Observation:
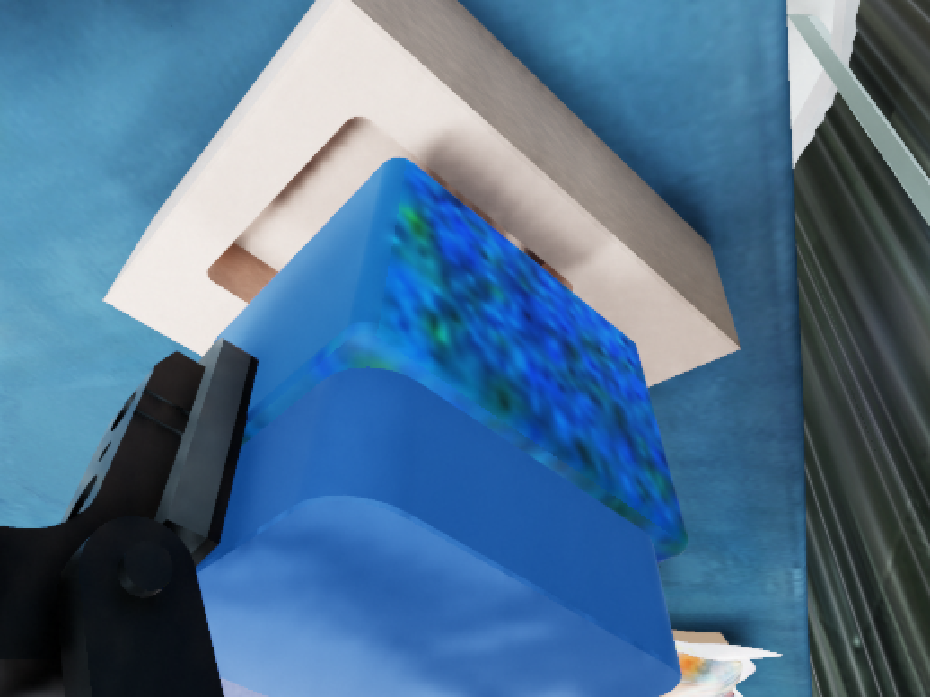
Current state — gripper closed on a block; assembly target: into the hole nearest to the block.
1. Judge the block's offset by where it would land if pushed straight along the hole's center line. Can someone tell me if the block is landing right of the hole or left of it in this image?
It's landing right of it.
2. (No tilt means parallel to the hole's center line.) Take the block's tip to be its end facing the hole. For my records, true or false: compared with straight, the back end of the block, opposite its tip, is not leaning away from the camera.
True
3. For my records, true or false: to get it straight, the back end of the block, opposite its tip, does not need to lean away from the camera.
False
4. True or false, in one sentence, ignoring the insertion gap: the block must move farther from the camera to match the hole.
True, it must move farther from the camera.
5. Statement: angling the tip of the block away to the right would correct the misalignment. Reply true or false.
true
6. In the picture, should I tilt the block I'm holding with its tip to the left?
No
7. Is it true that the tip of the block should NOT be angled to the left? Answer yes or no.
yes
